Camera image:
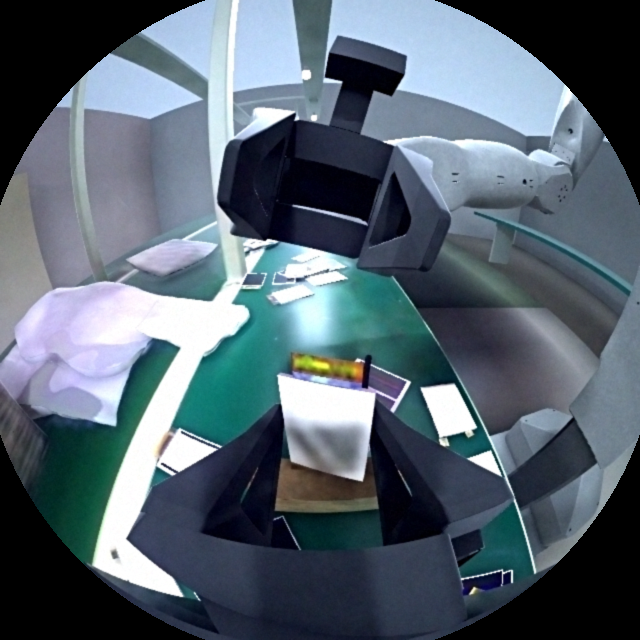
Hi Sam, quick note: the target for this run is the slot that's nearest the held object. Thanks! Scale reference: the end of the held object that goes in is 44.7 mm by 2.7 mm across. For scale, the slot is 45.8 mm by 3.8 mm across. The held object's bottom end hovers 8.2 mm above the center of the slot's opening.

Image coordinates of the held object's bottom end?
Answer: (326, 470)

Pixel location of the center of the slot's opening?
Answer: (327, 467)

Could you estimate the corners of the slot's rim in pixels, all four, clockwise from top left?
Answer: (291, 464), (363, 462), (364, 467), (290, 469)

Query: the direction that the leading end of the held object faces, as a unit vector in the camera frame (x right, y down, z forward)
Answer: [0.02, 0.95, 0.31]

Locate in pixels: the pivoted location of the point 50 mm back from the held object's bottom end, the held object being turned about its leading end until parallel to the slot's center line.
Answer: (326, 431)

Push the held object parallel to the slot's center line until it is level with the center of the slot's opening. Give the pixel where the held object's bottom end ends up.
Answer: (326, 475)

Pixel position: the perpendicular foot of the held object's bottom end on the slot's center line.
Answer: (327, 462)

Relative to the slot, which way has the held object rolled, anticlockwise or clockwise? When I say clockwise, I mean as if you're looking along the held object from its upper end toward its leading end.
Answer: clockwise

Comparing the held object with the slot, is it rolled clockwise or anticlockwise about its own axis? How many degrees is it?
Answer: clockwise, 22°

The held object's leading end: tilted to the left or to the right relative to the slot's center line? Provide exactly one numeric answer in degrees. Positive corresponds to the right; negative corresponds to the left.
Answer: 1

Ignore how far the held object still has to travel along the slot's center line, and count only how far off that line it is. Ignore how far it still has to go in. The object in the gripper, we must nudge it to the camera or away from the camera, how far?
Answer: Away from the camera, 6 mm.

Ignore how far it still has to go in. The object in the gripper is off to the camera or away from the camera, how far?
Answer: To the camera, 6 mm.

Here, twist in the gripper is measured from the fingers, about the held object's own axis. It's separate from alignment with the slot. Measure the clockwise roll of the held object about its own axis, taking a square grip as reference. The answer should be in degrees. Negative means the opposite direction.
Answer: 21

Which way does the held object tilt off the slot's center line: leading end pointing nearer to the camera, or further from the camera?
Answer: nearer

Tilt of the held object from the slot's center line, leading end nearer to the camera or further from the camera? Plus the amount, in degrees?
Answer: nearer, 15°

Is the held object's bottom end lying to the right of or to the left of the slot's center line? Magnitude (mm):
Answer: left, 1 mm
